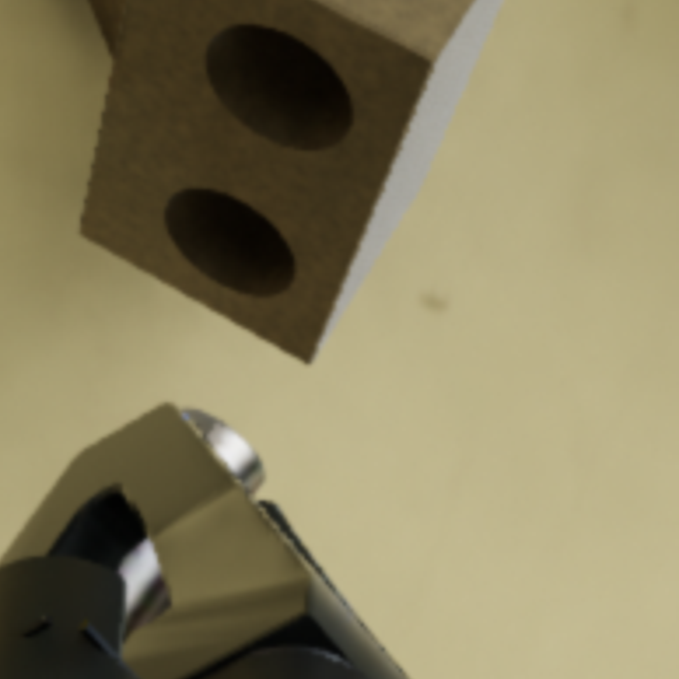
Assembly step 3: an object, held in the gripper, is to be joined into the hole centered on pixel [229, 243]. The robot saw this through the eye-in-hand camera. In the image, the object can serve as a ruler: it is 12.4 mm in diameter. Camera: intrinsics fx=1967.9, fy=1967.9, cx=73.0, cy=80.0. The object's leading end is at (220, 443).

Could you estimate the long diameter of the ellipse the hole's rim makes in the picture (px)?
149
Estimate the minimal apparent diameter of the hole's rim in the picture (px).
82
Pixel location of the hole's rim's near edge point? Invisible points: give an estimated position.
(251, 206)
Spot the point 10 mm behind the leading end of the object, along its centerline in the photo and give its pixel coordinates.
(167, 513)
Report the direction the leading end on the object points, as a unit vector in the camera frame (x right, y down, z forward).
[0.60, -0.67, 0.44]
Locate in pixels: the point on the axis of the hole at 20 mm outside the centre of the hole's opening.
(143, 368)
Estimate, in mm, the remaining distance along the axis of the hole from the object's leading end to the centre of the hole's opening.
21.4 mm
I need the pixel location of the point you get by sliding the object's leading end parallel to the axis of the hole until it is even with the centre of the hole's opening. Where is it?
(308, 305)
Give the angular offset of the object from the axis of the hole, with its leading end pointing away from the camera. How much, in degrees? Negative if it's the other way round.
-8
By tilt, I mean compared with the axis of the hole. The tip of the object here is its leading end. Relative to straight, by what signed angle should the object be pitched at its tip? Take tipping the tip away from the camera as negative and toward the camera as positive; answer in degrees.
-8°
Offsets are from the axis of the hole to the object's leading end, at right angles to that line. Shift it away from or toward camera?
Toward
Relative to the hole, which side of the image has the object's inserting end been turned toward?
Right
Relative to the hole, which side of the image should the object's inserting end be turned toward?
Left
